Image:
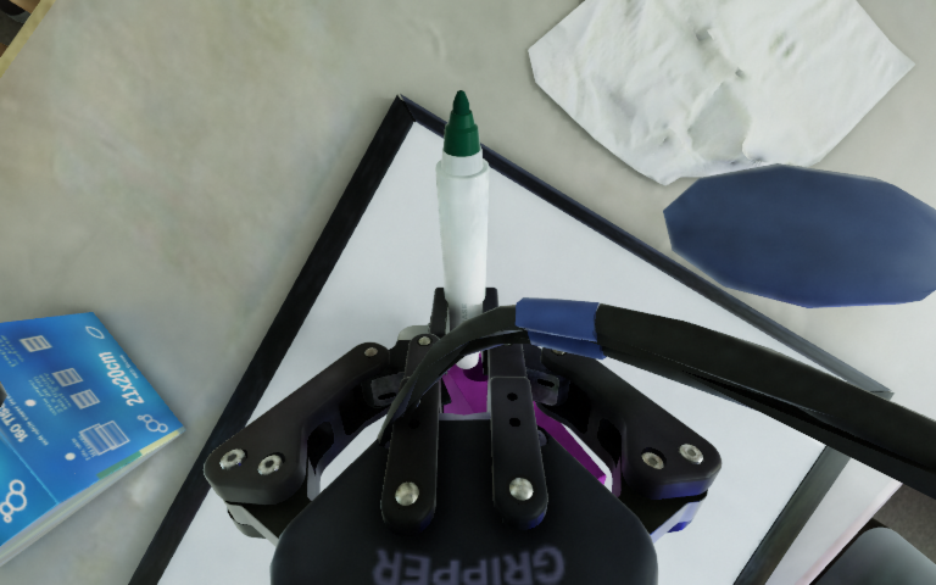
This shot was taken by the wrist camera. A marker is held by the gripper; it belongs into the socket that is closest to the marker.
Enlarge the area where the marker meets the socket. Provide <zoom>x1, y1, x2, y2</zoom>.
<zoom>350, 200, 550, 400</zoom>
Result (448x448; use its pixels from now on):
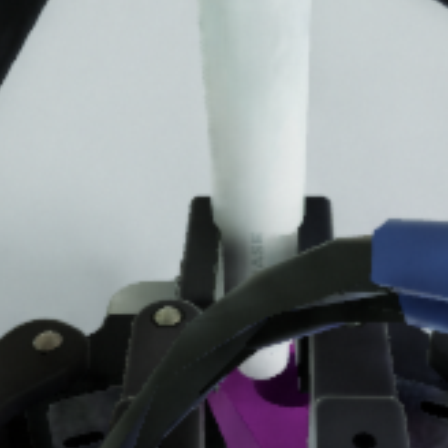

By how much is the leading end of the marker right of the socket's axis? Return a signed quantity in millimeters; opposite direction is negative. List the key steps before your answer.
Leading end at [260, 357], socket at [291, 379]
Gap along the axis ≈ 3.2 mm
Pushed straight in, it lands at [261, 367]
Its miss has a component of 30.8 px left
Scale that way ≈ 4.12 px/mm
Offset = 30.8 / 4.12 = 7.5 mm
Final answer: -7.5

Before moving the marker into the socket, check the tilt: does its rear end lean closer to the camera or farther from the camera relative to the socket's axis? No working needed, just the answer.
closer

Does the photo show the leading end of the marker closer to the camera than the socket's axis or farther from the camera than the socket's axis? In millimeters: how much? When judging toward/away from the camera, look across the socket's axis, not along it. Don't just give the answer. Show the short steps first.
Leading end at [260, 357], socket at [291, 379]
Gap along the axis ≈ 3.2 mm
Pushed straight in, it lands at [261, 367]
Its miss has a component of 11.3 px farther from the camera
Scale that way ≈ 2.78 px/mm
Offset = 11.3 / 2.78 = 4.1 mm
Final answer: 4.1 mm farther
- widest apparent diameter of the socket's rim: 79 px
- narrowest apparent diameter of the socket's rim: 54 px
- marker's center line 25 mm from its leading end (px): [259, 294]
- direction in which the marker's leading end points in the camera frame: [0.01, 0.69, 0.72]
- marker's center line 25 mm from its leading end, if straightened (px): [260, 272]
